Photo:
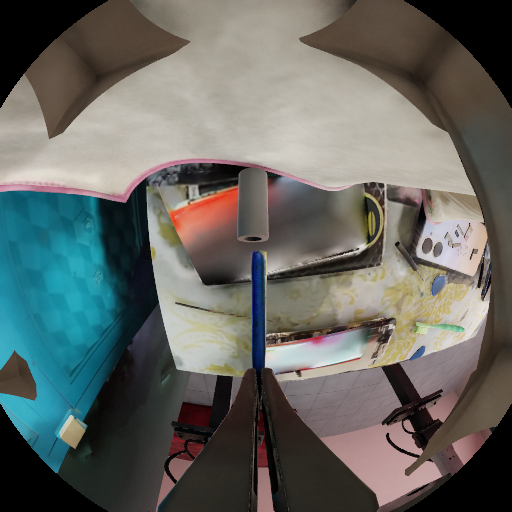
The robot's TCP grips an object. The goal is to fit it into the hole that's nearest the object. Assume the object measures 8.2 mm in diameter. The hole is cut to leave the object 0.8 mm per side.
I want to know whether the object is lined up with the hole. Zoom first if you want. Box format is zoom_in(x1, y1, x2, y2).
zoom_in(220, 200, 320, 300)
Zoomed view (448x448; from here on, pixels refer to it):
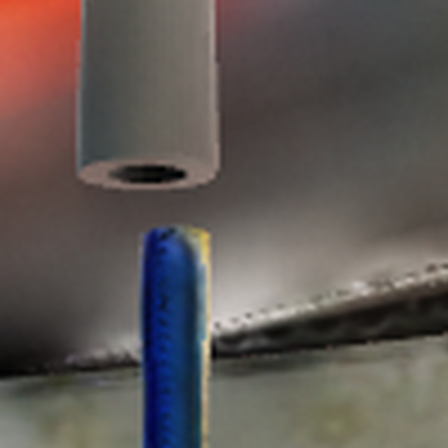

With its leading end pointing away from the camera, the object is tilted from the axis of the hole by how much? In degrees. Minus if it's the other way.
11

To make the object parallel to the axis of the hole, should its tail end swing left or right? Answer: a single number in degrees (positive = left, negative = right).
-1

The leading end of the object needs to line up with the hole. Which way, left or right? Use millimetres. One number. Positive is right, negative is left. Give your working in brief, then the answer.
Leading end at (175, 237), hole at (147, 174)
Gap along the axis ≈ 7.8 mm
Pushed straight in, it lands at (174, 174)
Its miss has a component of 27.5 px right
Scale that way ≈ 8.23 px/mm
Offset = 27.5 / 8.23 = 3.3 mm
Answer: -3.3

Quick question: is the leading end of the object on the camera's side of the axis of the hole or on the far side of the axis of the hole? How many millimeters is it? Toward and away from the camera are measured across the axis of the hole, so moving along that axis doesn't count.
Unclear from this view: somewhere between 5.0 mm to the camera's side and 5.0 mm to the far side. A closer look or another angle would help.
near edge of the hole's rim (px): (146, 164)
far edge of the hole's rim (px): (147, 184)
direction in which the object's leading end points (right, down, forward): [0.01, -0.94, 0.33]
